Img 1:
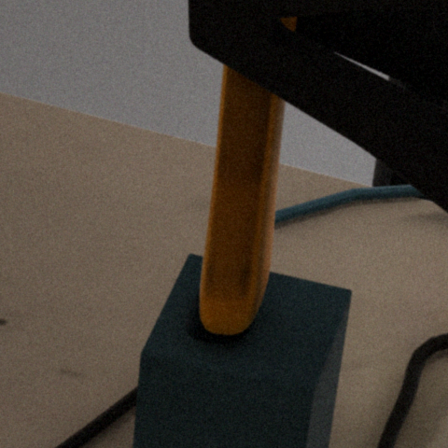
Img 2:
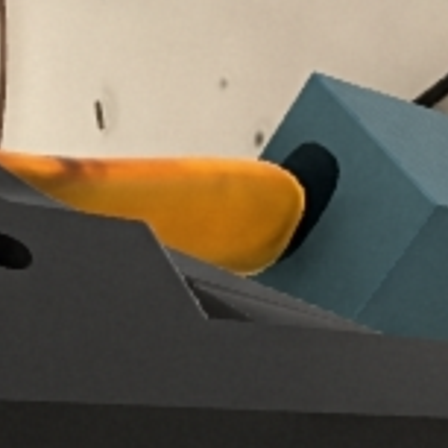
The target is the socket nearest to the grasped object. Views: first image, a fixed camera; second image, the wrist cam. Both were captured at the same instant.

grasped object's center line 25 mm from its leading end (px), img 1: x=241, y=213
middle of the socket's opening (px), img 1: x=222, y=312
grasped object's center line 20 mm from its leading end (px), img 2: x=176, y=214
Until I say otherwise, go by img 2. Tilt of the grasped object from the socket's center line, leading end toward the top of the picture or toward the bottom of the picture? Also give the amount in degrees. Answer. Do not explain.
5° up
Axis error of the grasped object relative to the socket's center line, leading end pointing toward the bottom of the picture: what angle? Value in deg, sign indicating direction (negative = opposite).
-5
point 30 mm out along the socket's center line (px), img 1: x=237, y=178
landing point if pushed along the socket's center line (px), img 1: x=228, y=322
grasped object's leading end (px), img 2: x=283, y=222
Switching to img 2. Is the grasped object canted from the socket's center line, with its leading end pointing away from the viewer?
no
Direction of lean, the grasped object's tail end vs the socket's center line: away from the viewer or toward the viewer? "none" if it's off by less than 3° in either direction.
none
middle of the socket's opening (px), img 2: x=292, y=202
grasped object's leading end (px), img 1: x=229, y=317
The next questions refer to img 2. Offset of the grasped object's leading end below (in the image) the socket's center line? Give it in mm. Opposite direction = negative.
3.2
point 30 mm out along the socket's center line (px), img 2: x=135, y=169
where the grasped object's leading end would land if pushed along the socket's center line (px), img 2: x=289, y=223
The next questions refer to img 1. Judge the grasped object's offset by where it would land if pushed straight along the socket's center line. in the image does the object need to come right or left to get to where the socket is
left
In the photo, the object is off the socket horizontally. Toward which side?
The right side
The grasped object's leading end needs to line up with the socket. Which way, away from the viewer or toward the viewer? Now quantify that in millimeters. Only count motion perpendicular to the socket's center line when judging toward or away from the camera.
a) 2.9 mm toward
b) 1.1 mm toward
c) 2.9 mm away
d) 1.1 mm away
c
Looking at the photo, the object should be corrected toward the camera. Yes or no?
No
